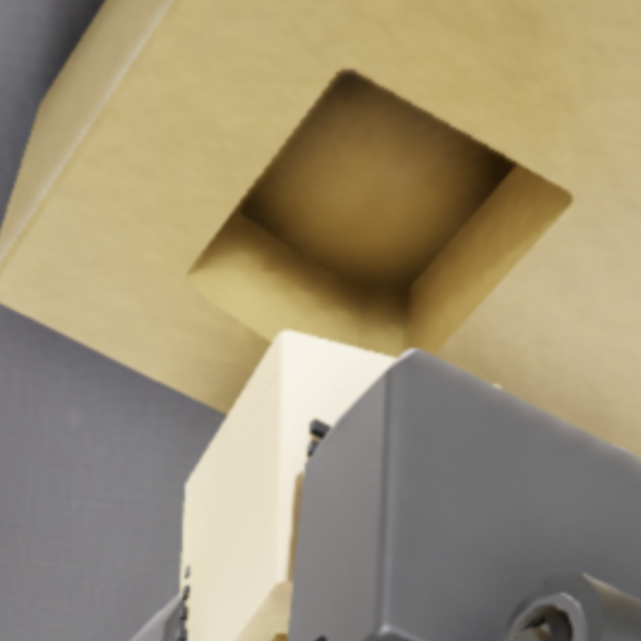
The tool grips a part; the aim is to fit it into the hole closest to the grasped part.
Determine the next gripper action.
Swing the part's back end 5° left and 9° closer to the camera, pivoting on its leading end. Turn it 9° clockwise, as seen from its back end. Move the part 0.8 mm right and 8.7 mm closer to the camera. Then guide it straight in.
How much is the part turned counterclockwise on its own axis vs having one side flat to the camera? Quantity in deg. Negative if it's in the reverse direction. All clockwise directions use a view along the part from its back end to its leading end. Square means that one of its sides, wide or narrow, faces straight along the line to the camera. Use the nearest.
-23
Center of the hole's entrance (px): (367, 247)
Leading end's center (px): (336, 442)
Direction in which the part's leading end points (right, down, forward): [0.01, -0.77, 0.63]
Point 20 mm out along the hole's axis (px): (345, 499)
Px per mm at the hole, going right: 17.7
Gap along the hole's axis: 7.1 mm
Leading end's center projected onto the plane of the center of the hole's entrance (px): (343, 360)
